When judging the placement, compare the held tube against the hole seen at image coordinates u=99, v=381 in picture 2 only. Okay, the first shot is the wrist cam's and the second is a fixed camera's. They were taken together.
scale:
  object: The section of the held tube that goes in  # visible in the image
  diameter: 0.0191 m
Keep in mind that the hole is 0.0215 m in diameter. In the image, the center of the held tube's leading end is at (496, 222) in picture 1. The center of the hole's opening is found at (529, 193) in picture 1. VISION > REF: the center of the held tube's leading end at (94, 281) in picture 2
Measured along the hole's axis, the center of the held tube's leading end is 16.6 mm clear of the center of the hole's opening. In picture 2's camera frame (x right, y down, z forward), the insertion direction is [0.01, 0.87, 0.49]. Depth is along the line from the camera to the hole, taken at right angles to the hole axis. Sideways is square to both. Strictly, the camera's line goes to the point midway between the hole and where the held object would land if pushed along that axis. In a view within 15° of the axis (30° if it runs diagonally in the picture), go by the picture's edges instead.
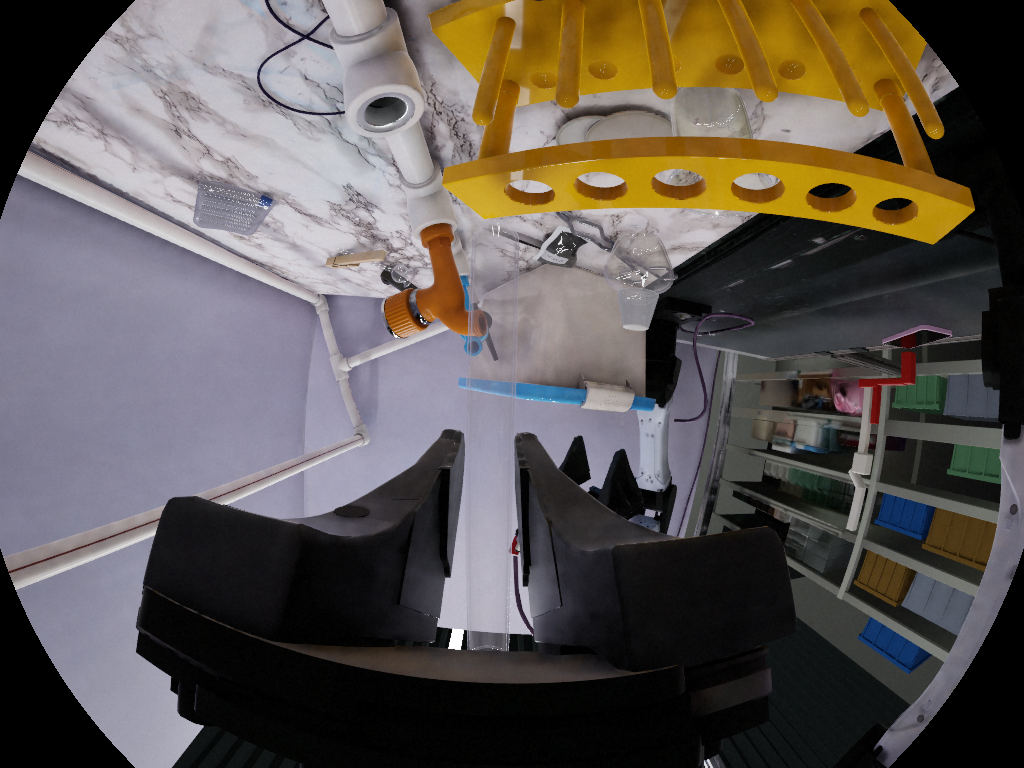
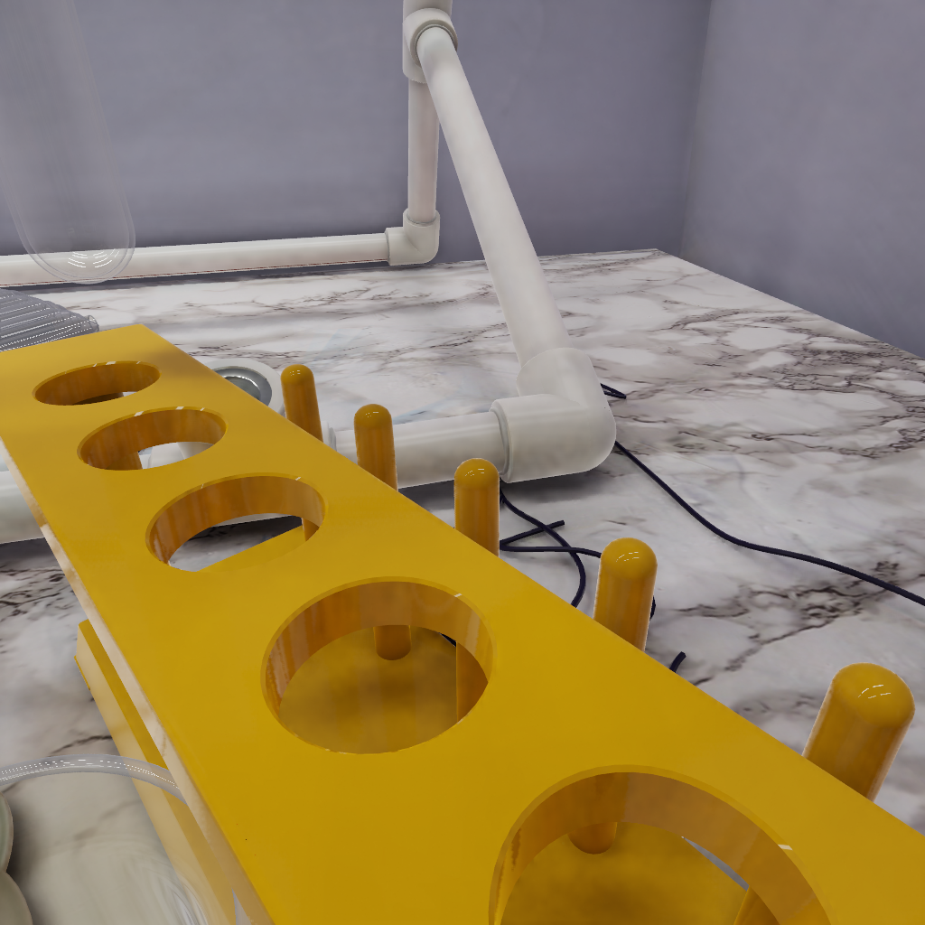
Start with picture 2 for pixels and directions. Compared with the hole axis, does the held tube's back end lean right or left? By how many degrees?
left, 1 deg

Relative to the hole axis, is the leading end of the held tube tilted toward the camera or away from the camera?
away

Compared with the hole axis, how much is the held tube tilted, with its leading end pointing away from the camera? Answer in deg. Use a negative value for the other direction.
+5

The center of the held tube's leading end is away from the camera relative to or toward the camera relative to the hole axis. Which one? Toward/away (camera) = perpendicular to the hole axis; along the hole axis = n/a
away
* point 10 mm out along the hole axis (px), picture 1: (527, 212)
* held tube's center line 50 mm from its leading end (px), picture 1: (492, 337)
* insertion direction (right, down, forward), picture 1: [0.12, -0.99, 0.01]
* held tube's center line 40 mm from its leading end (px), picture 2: (18, 43)
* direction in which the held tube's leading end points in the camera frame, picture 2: [-0.01, 0.82, 0.57]
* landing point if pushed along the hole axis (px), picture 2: (117, 359)
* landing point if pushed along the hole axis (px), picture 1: (501, 189)

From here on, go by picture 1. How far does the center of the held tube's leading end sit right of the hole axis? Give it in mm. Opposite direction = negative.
-13

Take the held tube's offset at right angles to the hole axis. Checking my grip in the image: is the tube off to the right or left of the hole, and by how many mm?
Left, 13 mm
